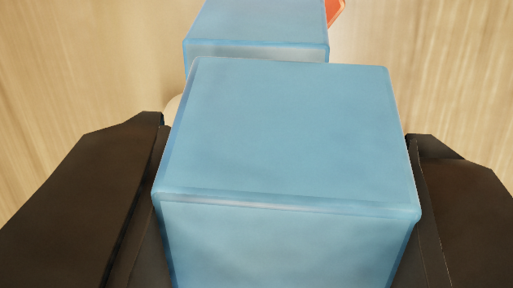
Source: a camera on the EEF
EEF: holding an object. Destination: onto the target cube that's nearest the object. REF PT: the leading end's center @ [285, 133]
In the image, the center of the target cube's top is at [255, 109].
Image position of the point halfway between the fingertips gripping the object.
[282, 178]
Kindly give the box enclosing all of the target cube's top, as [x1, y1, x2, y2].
[179, 38, 332, 169]
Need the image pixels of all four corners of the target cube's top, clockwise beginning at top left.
[179, 38], [332, 43], [320, 169], [192, 162]
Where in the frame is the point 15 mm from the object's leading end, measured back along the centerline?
[281, 198]
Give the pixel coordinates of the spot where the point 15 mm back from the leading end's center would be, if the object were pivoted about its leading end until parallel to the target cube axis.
[280, 189]
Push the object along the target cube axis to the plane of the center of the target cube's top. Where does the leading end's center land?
[288, 96]
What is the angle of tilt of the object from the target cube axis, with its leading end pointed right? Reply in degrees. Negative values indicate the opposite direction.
-2
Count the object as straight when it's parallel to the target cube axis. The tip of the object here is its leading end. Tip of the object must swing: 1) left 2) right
2
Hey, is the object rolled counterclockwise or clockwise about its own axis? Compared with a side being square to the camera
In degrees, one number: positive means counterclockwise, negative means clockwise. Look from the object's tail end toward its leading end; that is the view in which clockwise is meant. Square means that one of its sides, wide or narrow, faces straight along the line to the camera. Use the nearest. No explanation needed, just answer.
-1
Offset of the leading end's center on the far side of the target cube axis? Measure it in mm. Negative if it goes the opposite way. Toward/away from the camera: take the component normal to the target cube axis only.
-3.8
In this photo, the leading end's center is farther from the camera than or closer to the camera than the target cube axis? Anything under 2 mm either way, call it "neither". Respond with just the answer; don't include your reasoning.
closer
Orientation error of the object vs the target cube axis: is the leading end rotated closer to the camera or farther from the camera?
closer
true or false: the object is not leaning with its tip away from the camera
true
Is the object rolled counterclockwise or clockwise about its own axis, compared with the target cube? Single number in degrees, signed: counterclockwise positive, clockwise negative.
-1
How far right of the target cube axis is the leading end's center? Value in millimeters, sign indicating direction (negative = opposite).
+6.1
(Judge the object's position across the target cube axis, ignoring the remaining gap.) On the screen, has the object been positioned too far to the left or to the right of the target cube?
It has been positioned too far to the right.
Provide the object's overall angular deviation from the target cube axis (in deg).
7
